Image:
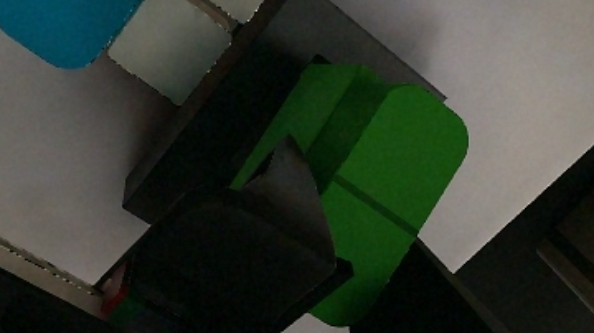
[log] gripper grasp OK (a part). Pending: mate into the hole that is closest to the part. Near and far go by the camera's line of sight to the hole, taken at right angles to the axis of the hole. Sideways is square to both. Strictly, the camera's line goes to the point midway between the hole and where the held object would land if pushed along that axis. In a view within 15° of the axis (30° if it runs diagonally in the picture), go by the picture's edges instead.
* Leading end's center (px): [292, 171]
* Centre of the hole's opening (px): [292, 161]
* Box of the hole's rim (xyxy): [191, 52, 394, 258]
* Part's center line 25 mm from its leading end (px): [323, 184]
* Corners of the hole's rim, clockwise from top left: [317, 52], [394, 112], [270, 258], [191, 208]
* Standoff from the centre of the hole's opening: 12 mm
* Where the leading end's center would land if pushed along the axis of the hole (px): [286, 157]
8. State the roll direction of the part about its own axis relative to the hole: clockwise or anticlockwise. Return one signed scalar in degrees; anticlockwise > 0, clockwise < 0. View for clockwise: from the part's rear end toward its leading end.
1
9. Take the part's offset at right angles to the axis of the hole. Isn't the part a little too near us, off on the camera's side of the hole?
Yes
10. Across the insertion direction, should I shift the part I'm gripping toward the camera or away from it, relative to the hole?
I should shift it away from the camera.
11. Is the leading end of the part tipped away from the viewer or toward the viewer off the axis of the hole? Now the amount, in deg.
9 deg away
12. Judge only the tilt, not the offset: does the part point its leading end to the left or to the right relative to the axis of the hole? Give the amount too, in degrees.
16 deg left
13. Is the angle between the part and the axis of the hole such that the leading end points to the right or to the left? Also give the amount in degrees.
16 deg left
